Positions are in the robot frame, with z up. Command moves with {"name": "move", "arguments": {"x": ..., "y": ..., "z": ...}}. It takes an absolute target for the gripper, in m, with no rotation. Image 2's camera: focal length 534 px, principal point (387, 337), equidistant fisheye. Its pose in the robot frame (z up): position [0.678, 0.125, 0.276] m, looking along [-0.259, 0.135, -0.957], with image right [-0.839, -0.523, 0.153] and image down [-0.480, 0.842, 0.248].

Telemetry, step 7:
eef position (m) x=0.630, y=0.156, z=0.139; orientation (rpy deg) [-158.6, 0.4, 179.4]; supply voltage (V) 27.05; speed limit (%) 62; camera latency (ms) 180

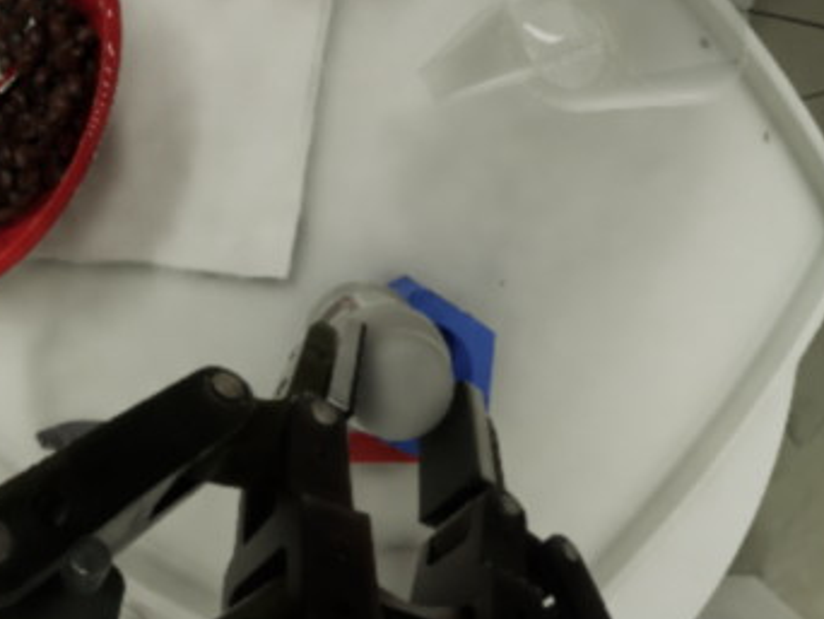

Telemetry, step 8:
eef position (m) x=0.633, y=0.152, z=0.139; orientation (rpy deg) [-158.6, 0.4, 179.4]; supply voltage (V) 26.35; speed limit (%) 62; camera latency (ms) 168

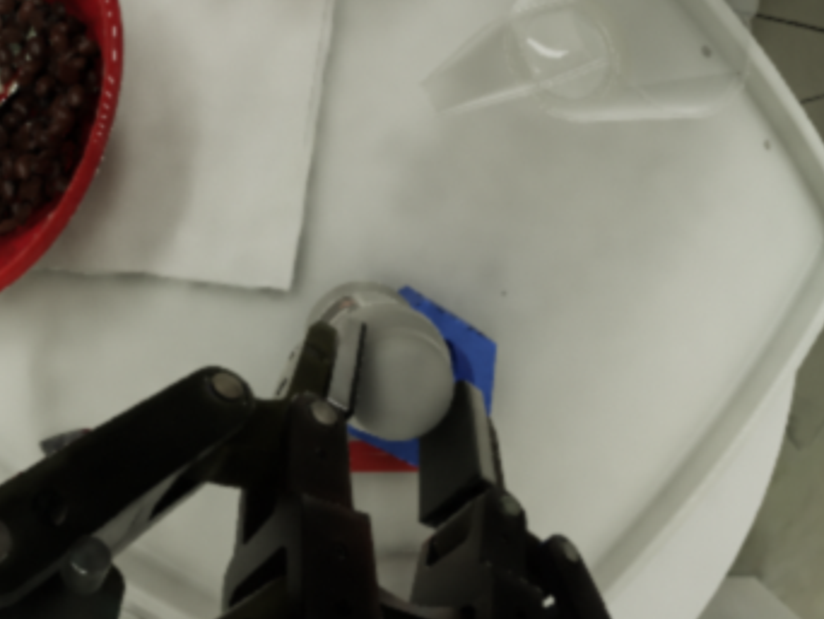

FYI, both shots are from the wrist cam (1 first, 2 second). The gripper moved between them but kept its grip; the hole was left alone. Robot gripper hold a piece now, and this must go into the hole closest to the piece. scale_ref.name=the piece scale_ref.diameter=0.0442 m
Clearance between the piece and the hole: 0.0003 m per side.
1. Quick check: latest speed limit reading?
62%
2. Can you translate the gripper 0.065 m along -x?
{"name": "move", "arguments": {"x": 0.568, "y": 0.152, "z": 0.139}}
